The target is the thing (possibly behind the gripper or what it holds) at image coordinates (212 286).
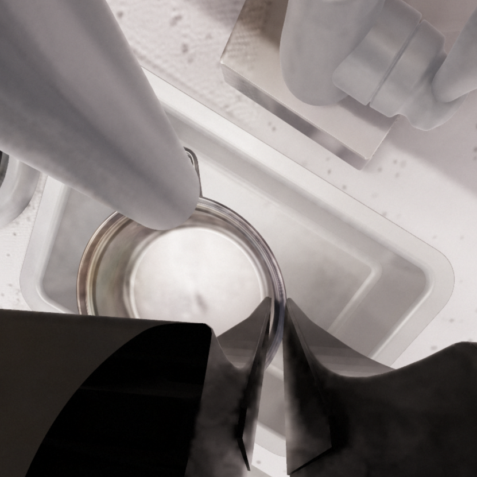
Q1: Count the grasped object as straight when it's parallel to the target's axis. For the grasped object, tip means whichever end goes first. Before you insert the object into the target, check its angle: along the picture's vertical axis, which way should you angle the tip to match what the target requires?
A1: Up
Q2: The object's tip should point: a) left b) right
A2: b
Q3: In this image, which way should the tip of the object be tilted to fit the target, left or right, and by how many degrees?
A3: Right, 3 degrees
